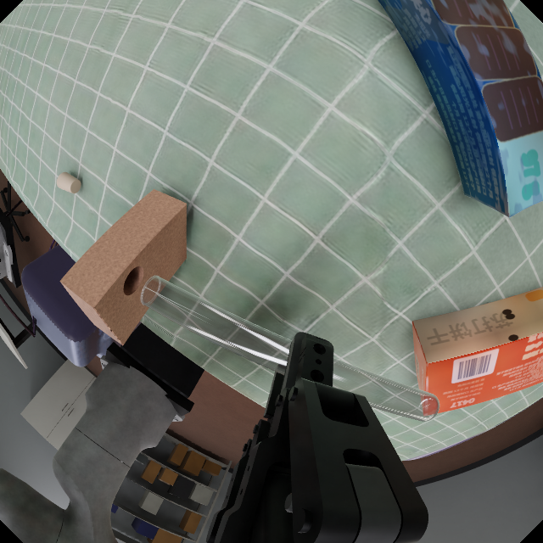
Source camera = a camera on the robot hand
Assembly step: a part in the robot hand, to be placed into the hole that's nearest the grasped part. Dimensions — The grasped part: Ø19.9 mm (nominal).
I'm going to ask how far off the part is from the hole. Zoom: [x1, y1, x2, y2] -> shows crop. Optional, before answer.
[120, 220, 300, 400]
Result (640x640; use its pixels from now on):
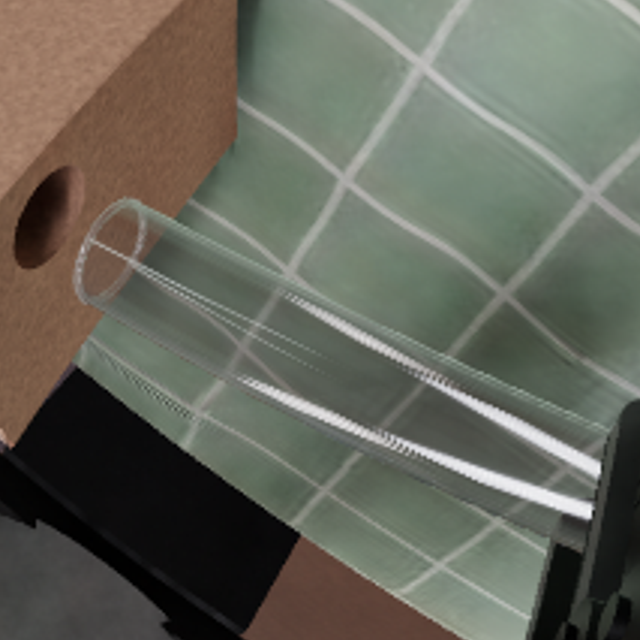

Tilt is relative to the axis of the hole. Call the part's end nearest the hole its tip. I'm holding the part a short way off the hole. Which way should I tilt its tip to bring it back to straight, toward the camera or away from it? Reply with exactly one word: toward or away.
toward

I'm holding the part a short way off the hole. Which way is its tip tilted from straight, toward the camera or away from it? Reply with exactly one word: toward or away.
away

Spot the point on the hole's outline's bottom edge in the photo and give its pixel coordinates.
(22,268)

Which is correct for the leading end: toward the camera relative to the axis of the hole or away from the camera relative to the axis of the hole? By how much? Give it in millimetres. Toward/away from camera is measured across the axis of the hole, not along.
1.5 mm toward

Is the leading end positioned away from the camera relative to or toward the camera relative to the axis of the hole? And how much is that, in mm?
1.5 mm toward

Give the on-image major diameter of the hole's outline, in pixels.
115

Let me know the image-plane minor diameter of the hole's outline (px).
53

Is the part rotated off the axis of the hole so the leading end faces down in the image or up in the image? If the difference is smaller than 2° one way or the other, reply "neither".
neither

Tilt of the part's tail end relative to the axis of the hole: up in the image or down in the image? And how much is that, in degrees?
1° up

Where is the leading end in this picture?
(108,250)

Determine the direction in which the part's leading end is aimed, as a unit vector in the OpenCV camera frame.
[-0.91, -0.40, 0.08]

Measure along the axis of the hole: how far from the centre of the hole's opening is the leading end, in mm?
13.8 mm

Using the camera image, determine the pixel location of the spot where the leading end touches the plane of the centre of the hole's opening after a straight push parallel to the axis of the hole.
(48,213)

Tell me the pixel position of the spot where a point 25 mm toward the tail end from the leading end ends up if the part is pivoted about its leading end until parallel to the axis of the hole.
(229,319)

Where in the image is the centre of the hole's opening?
(50,217)
